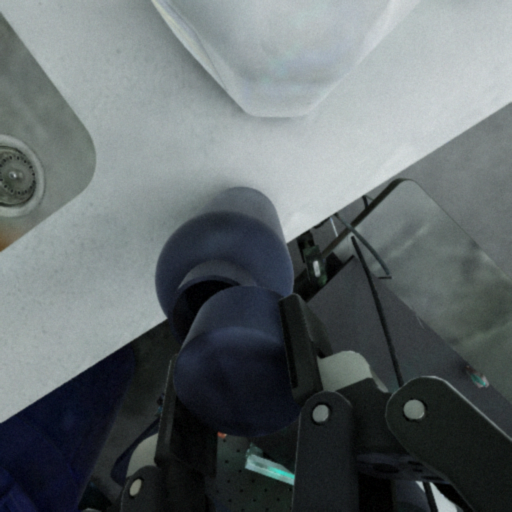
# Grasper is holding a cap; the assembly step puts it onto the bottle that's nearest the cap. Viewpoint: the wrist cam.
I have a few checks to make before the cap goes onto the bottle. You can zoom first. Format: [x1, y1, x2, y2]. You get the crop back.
[140, 212, 440, 512]
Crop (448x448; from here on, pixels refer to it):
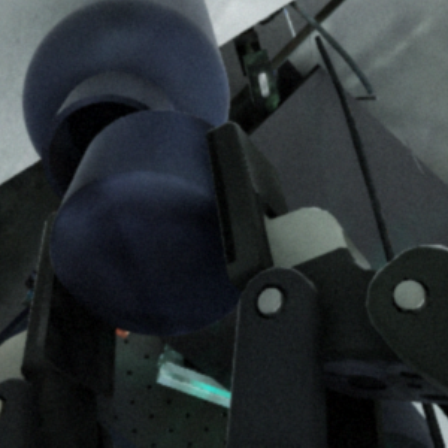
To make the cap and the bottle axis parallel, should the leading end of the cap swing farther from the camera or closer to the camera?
farther
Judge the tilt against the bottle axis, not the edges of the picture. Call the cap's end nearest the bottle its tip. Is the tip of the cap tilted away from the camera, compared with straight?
No
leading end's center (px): (165, 183)
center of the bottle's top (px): (109, 159)
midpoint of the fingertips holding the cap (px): (158, 186)
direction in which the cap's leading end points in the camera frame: [0.10, -0.38, 0.92]
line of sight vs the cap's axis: 35.5°
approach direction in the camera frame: [0.01, -0.26, 0.96]
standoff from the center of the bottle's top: 1.0 cm
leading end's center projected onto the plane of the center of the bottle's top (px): (166, 166)
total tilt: 8.7°
